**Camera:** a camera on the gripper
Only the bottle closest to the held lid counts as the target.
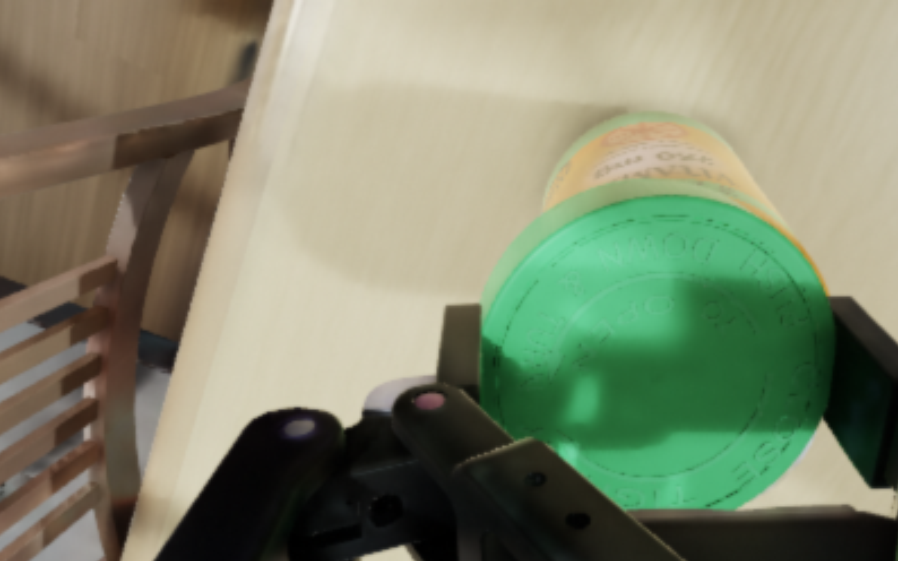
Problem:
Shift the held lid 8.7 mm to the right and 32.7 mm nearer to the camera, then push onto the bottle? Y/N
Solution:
No. That move goes the wrong way. Tilt the held lid's tail end 7.5 deg to the left and 2.9 deg further from the camera, pivoting on its leading end. Shift the held lid 8.7 mm to the right and 32.7 mm further from the camera. Then push it straight on.
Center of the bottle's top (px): (694, 417)
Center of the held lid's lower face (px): (639, 346)
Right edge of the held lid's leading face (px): (801, 300)
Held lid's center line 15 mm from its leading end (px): (653, 373)
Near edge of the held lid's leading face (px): (598, 185)
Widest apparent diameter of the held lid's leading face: 336 px
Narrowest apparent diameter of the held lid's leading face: 305 px
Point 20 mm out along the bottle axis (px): (707, 462)
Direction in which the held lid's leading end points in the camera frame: [-0.05, -0.37, 0.93]
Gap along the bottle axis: 21.0 mm
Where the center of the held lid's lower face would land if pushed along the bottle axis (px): (632, 308)
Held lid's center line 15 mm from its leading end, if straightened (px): (644, 379)
